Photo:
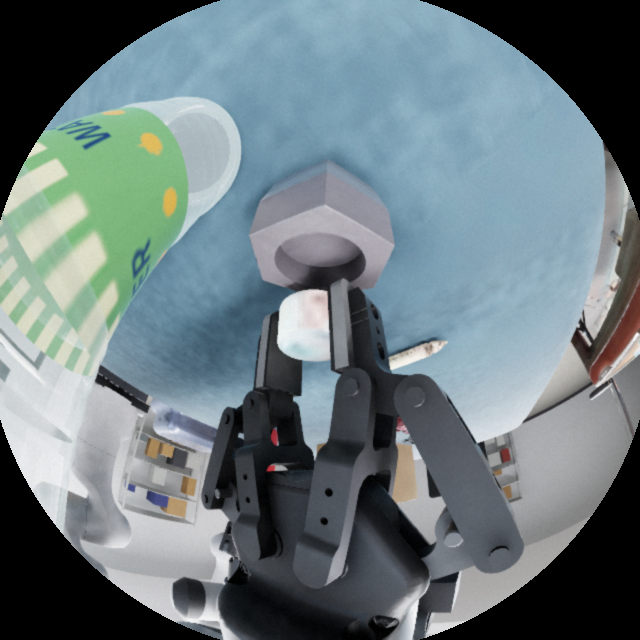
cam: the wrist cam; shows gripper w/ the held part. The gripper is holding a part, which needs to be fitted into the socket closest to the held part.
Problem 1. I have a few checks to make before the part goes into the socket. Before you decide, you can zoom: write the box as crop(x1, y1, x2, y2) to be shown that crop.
crop(220, 180, 400, 360)
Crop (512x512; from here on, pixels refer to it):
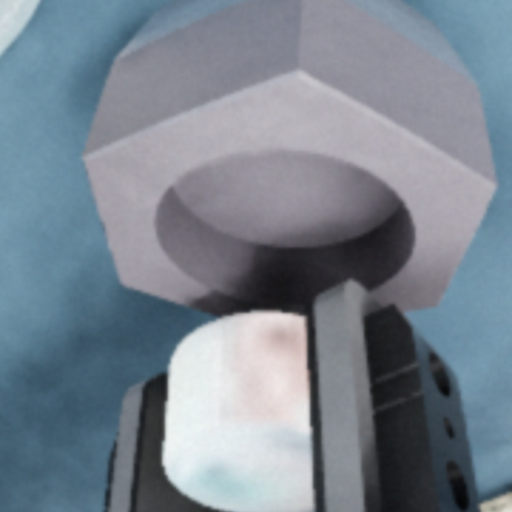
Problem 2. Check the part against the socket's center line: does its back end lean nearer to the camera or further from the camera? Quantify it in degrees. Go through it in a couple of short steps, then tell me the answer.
If it were straight, the part would be seen about 65° from end-on
It's seen about 55° from end-on
Its back end leans 65 - 55 = 10° nearer to the camera, so its leading end points further from the camera
=> Nearer, 10°
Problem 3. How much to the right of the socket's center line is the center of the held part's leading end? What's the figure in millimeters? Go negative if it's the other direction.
-1.0
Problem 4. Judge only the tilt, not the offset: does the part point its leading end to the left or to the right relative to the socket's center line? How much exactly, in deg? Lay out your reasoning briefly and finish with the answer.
Leading end at (268, 370)
10 mm back along its center line: (267, 423)
If it were straight, that would be at (264, 428)
The difference has a component of 2.2 px to the right
At about 6.42 px/mm, that's 2.2 / 6.42 = 0.3 mm
Its back end leans asin(0.3 / 10) = 2° that way, so its leading end points to the left
=> Left, 2°
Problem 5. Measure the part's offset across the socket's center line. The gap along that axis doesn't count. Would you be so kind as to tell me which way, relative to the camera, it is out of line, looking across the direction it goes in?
Away from the camera
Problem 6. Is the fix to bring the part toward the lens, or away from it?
Toward the lens, 23.9 mm.
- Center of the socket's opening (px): (284, 239)
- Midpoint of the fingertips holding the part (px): (265, 395)
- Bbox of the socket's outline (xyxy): [154, 149, 415, 305]
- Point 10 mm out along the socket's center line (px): (280, 302)
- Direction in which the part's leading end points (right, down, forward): [0.01, -0.84, 0.54]
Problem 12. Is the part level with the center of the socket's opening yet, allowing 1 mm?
No
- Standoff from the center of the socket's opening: 8.9 mm
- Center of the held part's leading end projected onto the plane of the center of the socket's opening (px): (272, 322)
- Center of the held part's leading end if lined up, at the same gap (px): (281, 294)
